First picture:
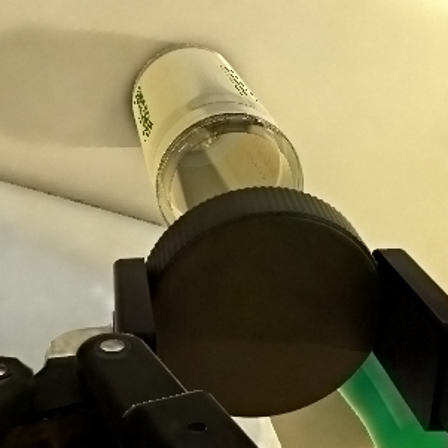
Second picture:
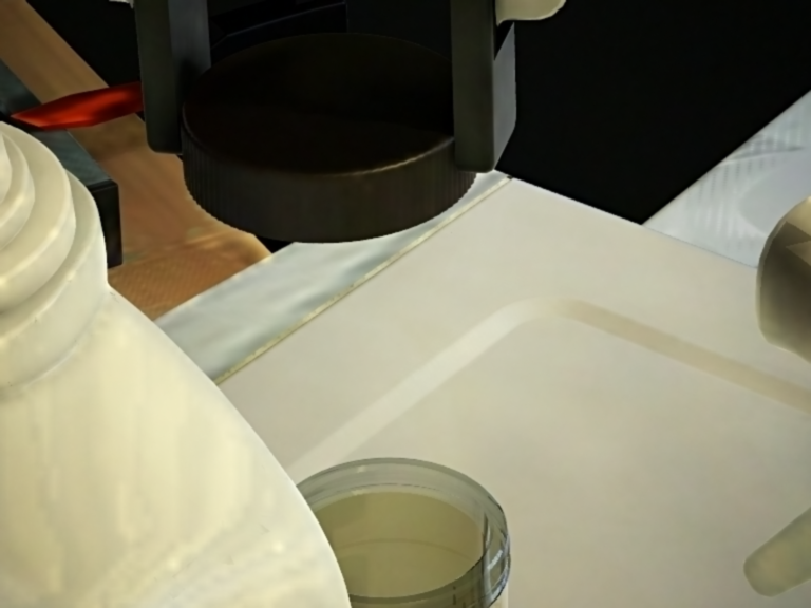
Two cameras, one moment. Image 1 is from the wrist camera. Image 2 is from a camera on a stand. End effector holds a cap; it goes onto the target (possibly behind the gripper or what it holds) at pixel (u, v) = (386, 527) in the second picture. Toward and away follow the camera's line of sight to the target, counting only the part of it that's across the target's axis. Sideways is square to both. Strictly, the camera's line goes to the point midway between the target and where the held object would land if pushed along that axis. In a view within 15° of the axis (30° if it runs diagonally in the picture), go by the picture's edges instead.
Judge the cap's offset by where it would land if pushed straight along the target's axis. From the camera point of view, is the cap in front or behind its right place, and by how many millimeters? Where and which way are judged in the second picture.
Behind, 9.0 mm
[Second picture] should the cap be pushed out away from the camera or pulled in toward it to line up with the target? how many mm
pulled in toward the camera, 9.0 mm
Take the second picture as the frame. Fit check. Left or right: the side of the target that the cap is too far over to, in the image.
Left
